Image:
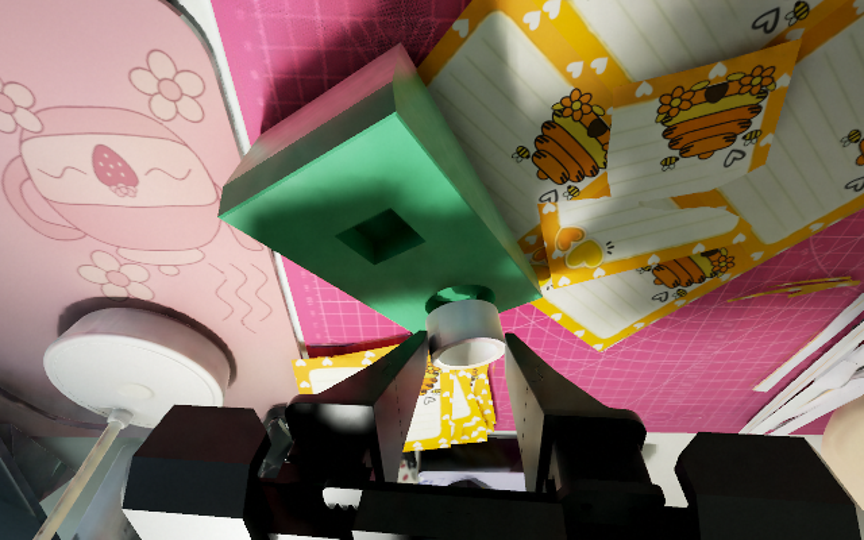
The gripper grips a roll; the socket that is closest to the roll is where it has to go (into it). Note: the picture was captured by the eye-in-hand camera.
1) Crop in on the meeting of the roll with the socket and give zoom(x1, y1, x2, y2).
zoom(400, 230, 550, 380)
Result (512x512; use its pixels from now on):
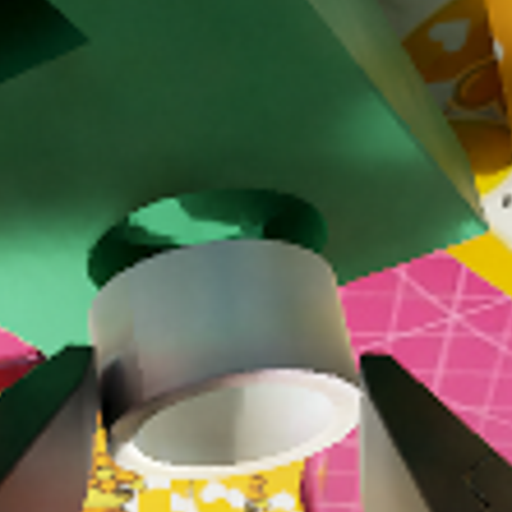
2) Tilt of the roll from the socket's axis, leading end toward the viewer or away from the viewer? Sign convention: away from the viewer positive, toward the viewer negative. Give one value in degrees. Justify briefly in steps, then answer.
If it were straight, the roll would be seen about 64° from end-on
It's seen about 63° from end-on
Its tail end leans 64 - 63 = 1° toward the viewer, so its leading end points away from the viewer
Final answer: 1
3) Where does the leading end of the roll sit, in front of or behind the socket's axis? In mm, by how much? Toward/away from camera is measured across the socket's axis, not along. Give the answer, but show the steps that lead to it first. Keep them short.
Leading end at [211, 302], socket at [207, 252]
Gap along the axis ≈ 9.6 mm
Pushed straight in, it lands at [200, 242]
Its miss has a component of 11.1 px toward the viewer
Scale that way ≈ 3.29 px/mm
Offset = 11.1 / 3.29 = 3.4 mm
Final answer: 3.4 mm in front
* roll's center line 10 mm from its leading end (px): [224, 368]
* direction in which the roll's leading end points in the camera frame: [-0.13, -0.82, 0.55]
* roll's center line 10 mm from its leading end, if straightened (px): [224, 368]
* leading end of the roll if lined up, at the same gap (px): [218, 312]
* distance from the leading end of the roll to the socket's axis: 3.4 mm
